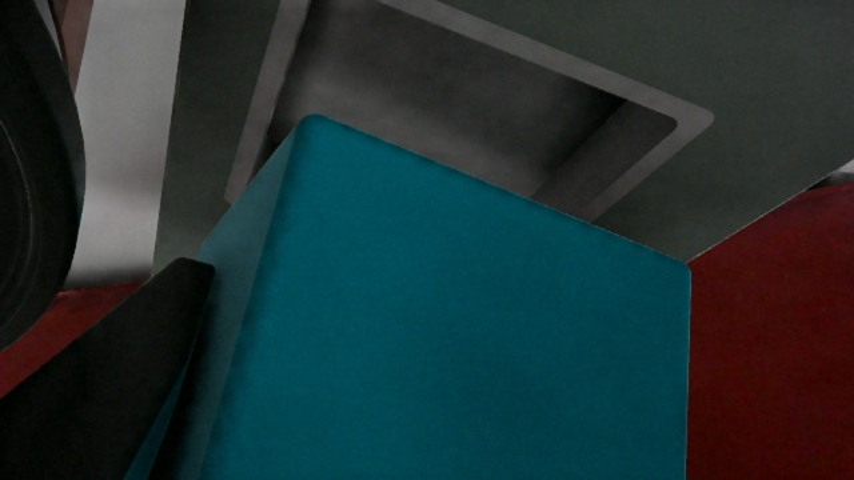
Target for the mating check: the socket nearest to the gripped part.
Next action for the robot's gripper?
Swing the gripped part's tail end 11 degrees to the near side, pivoting on its leading end. Roll it 8 degrees counterclockwise, as seen from its tail end. Move the gripped part 3.1 mm to the far side. Then push it straight in.

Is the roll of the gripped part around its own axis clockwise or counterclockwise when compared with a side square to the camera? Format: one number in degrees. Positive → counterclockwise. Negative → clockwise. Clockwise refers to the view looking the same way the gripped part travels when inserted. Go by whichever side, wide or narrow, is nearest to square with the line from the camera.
-23

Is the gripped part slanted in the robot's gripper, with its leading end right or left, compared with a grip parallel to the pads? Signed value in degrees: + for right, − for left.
1

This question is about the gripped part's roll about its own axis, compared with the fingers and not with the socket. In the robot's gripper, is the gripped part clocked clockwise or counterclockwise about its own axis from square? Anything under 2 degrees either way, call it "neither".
Clockwise

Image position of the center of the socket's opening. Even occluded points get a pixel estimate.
[430, 165]

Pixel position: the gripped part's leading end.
[415, 247]

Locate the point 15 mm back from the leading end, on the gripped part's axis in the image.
[388, 376]

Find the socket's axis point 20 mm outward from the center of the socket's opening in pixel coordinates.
[403, 301]

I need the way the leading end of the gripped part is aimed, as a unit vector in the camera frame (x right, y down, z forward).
[0.19, -0.91, 0.37]

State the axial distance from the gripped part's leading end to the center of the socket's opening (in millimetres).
14.4

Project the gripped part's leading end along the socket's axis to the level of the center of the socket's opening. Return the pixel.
[434, 151]

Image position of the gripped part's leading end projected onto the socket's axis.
[411, 260]
